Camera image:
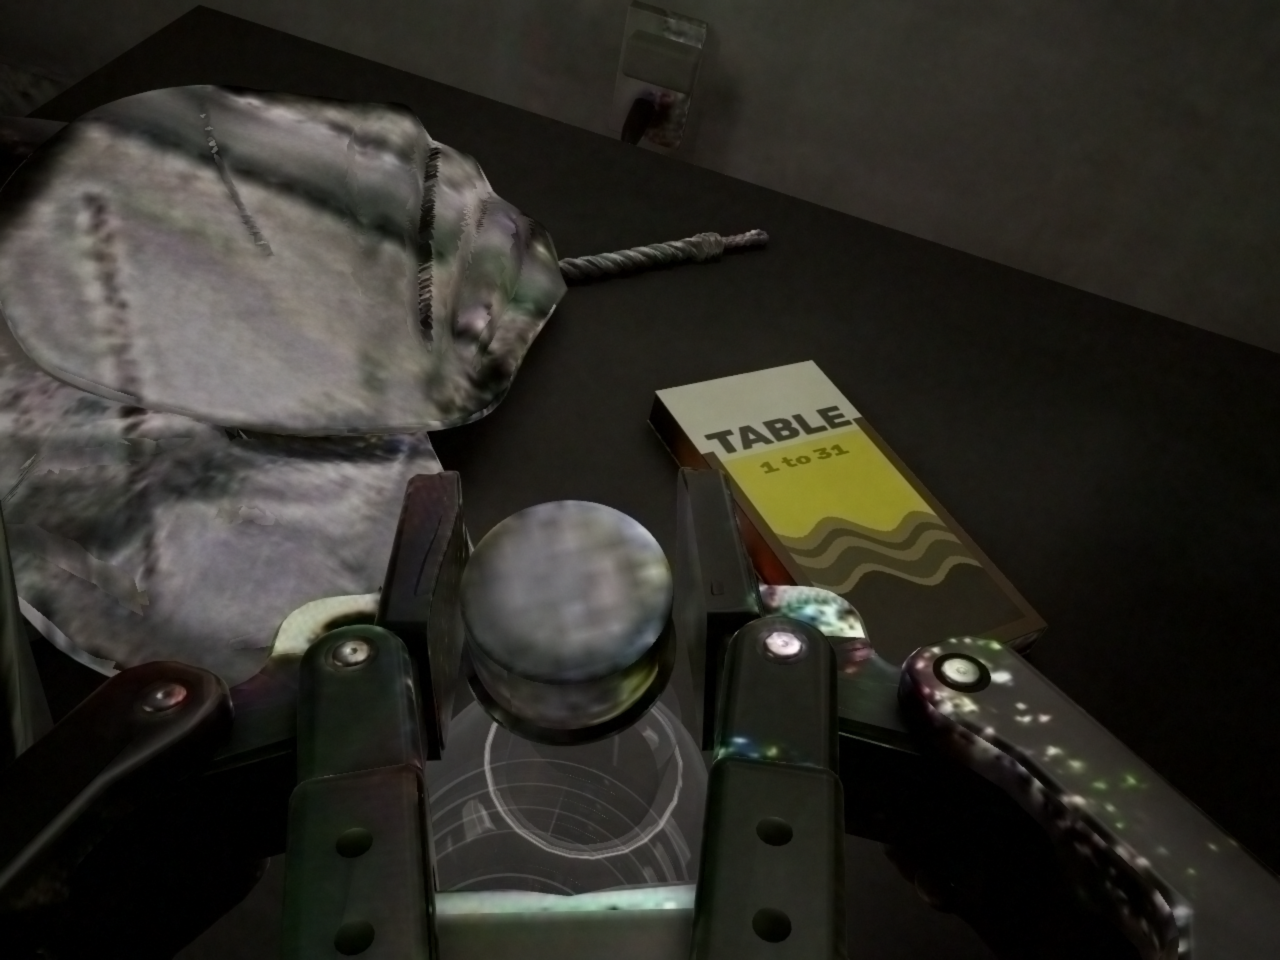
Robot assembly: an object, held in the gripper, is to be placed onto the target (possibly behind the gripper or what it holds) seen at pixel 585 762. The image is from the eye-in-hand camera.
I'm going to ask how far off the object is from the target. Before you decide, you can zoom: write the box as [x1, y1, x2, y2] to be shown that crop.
[240, 430, 760, 950]
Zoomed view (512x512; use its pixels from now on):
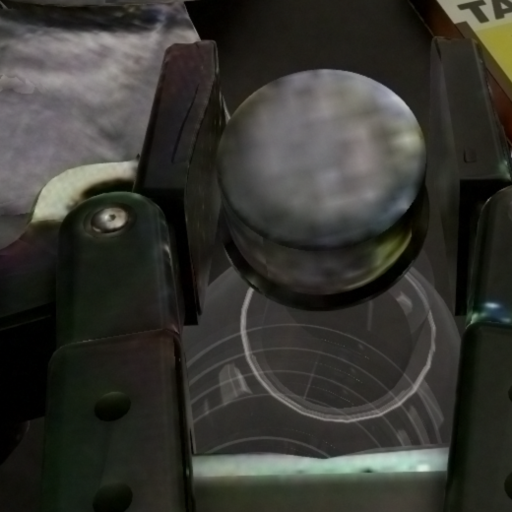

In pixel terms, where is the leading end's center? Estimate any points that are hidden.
[324, 213]

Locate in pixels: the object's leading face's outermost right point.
[427, 234]

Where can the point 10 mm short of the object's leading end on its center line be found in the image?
[322, 181]

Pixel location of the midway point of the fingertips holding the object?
[329, 92]

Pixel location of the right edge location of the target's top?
[447, 357]

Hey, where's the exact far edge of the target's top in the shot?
[362, 239]

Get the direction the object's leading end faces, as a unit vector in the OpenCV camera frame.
[-0.02, 0.59, 0.80]

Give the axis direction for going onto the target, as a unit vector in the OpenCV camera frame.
[-0.19, 0.70, 0.69]

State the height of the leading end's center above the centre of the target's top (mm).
24.4

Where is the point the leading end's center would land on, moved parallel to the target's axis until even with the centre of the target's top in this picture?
[303, 298]

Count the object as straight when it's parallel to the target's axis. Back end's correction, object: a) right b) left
a

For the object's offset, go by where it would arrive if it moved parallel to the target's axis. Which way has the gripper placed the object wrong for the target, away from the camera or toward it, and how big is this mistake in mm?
Away from the camera, 3.4 mm.

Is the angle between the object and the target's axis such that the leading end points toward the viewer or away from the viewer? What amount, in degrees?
10.9 degrees away
